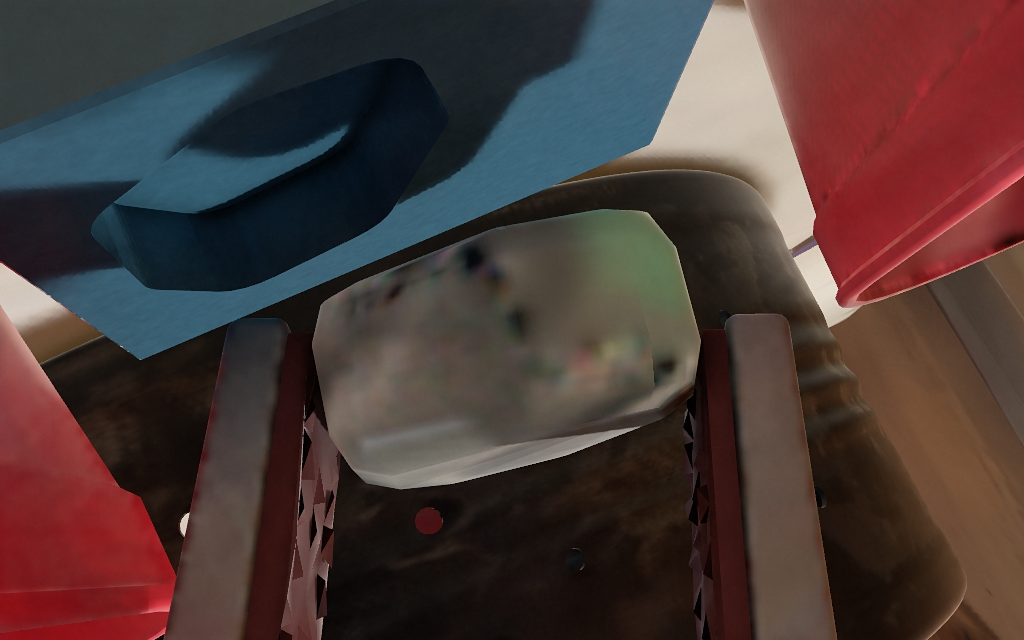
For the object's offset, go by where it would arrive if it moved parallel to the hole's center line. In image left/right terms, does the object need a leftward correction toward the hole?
Yes
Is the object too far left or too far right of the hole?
right
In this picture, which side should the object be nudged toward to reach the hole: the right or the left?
It should be nudged toward the left.
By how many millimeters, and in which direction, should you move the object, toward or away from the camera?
1 mm away from the camera
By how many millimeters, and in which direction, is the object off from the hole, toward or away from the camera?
1 mm toward the camera
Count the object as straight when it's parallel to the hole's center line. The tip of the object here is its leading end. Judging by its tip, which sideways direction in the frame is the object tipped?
Right
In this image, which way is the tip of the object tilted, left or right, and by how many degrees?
Right, 12 degrees
